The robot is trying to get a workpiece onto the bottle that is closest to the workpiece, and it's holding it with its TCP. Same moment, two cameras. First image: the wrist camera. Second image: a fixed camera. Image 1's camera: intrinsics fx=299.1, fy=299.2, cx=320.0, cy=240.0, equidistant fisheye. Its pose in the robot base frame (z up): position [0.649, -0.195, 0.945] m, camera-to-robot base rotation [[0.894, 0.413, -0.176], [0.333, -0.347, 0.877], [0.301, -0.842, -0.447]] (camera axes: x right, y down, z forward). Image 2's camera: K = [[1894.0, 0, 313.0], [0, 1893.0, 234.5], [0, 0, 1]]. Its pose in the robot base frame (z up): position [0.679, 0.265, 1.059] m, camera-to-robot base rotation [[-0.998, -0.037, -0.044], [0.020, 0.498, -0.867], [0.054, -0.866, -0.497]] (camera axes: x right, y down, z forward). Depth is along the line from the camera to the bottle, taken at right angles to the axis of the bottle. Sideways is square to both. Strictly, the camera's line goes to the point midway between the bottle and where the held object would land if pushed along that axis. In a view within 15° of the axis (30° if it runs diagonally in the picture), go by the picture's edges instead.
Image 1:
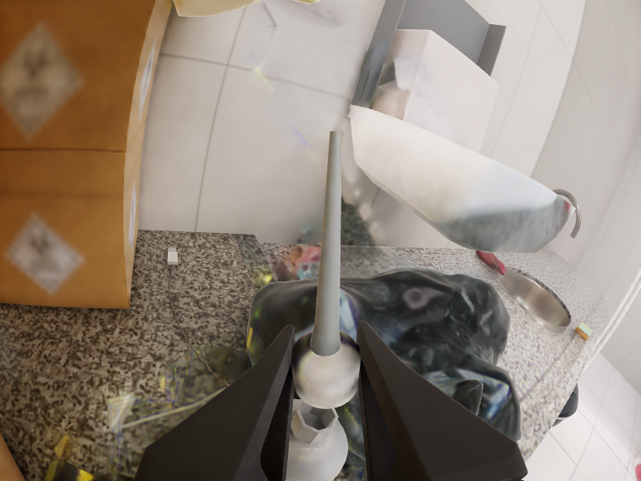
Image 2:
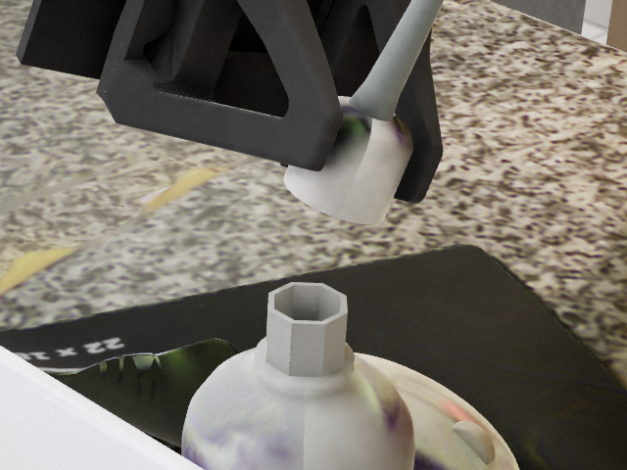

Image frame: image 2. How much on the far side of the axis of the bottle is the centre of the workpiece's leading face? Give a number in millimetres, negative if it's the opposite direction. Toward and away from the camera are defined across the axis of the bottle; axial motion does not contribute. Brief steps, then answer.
Image 2: bottom at [334, 197], bottle at [307, 302]
Image 1: bottom at [326, 382], bottle at [318, 414]
Let g be the gap along the axis, d the offset away from image 2's camera, and s the offset to the right in image 2
s ≈ 4.6 mm
In image 2 it looks 24.5 mm out along the axis: 0.85 g + 0.53 d = 24.5
In image 1 it looks 12.7 mm out along the axis: 0.54 g - 0.84 d - 0.07 s = 12.7
Solving: g = 27.5 mm, d = 2.2 mm
So: 2.2

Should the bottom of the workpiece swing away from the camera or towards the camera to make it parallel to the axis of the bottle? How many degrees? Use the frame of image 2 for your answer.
8° away

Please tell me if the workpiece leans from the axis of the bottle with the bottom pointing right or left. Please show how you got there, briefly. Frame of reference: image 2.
Bottom at [334, 197]
30 mm back along its center line: [381, 81]
If it were straight, that would be at [342, 79]
The difference has a component of 39.4 px right
At about 4.47 px/mm, that's 39.4 / 4.47 = 8.8 mm
Its back end leans asin(8.8 / 30) = 17° that way, so its bottom points left
So: Left

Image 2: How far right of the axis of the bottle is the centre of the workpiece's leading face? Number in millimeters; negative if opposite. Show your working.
Bottom at [334, 197], bottle at [307, 302]
Gap along the axis ≈ 27.5 mm
Pushed straight on, it lands at [327, 298]
Its miss has a component of 19.6 px right
Scale that way ≈ 4.21 px/mm
Offset = 19.6 / 4.21 = 4.7 mm
So: 4.7

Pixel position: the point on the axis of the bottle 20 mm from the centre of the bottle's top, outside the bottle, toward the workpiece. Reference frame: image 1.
[332, 393]

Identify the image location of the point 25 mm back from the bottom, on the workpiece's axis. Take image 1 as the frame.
[325, 340]

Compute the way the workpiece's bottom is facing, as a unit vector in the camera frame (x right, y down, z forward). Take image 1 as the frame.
[0.02, 0.88, 0.47]

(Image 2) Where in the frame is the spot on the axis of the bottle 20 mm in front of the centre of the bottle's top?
[312, 229]

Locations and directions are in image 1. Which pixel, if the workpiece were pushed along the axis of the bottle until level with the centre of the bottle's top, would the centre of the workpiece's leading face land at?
[307, 413]
